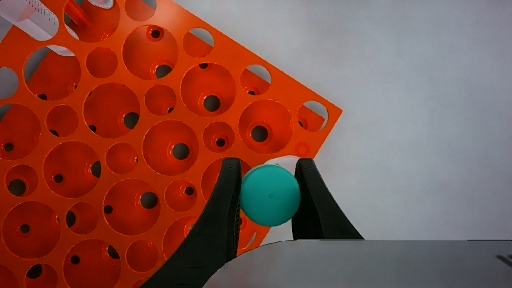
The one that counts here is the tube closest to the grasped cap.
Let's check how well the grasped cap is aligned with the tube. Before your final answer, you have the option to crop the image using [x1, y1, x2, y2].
[190, 108, 370, 288]
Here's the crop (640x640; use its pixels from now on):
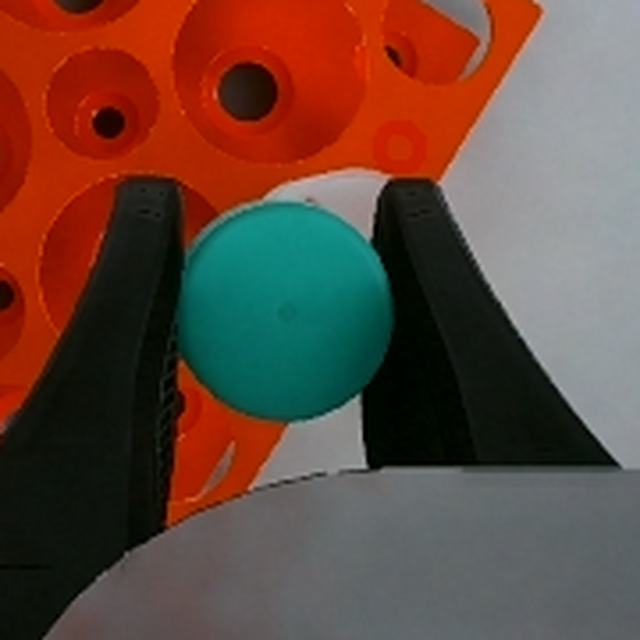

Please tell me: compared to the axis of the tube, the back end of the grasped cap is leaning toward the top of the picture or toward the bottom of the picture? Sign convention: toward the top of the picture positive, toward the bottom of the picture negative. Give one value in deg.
0

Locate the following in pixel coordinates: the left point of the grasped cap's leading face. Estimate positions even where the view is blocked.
(169, 306)

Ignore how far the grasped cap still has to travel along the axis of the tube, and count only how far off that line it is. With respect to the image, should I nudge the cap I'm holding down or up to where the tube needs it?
up

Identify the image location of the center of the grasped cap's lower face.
(277, 306)

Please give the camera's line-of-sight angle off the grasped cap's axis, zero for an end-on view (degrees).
5°

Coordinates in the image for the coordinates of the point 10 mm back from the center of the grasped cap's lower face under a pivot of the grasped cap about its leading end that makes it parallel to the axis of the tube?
(287, 313)

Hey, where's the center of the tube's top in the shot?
(358, 245)

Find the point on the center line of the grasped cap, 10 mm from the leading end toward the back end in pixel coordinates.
(285, 312)

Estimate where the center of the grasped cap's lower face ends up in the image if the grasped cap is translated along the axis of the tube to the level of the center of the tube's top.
(264, 297)

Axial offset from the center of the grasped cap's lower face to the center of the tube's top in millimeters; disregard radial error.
Hard to tell from nearly end-on: probably 3 to 21 mm. A side view would help.

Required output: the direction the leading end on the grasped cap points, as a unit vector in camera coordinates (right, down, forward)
[-0.04, 0.06, 1.00]
